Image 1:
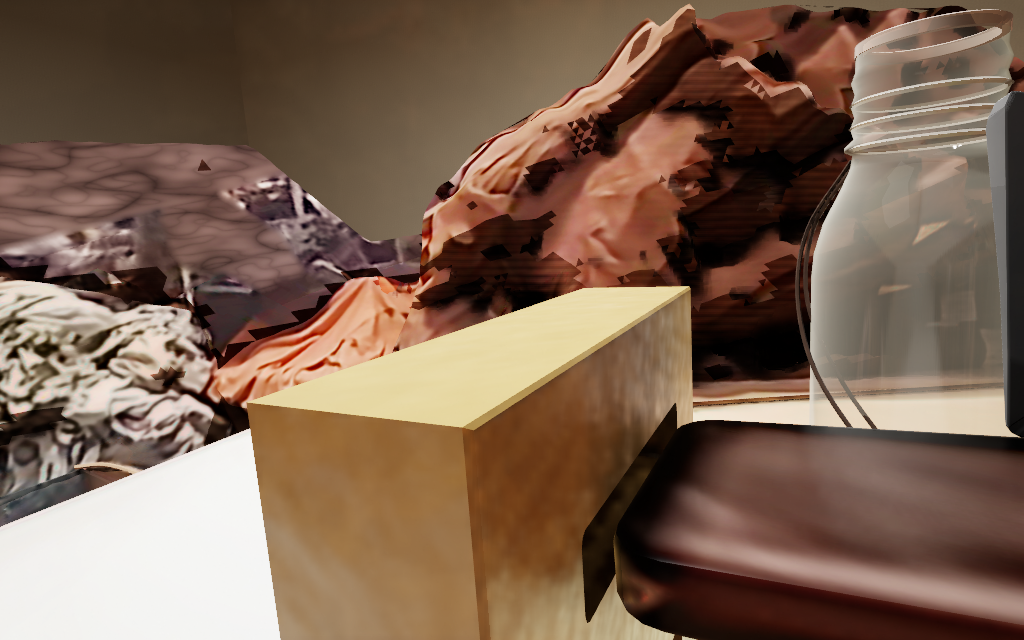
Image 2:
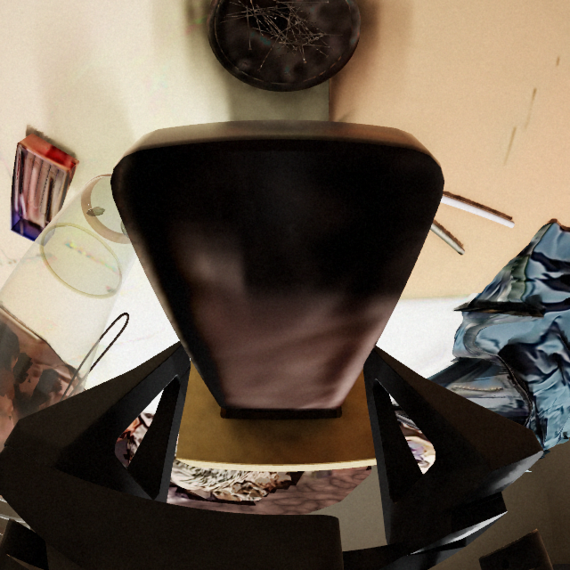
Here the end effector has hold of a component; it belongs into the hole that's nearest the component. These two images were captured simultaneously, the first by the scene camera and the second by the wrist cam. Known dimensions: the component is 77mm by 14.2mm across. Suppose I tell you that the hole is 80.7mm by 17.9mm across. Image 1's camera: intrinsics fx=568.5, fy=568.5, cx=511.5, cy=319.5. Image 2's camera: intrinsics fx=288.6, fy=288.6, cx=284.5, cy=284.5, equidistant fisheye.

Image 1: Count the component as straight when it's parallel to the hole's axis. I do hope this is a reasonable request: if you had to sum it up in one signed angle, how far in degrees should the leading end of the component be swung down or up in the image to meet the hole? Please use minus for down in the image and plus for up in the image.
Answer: +2°
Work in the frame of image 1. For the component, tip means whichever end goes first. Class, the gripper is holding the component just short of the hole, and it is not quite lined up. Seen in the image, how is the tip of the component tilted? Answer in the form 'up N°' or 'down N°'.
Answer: down 2°
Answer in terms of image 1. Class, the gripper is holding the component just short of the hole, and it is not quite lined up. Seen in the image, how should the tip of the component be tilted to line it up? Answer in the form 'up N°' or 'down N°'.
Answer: up 2°
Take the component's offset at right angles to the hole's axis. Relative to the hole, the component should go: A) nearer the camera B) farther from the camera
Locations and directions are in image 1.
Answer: A
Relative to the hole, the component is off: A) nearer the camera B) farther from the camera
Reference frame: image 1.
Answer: B
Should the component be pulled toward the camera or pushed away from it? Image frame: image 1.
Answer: pulled
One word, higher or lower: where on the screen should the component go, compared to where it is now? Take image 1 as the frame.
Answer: higher
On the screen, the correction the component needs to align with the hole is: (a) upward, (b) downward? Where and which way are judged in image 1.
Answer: (a) upward
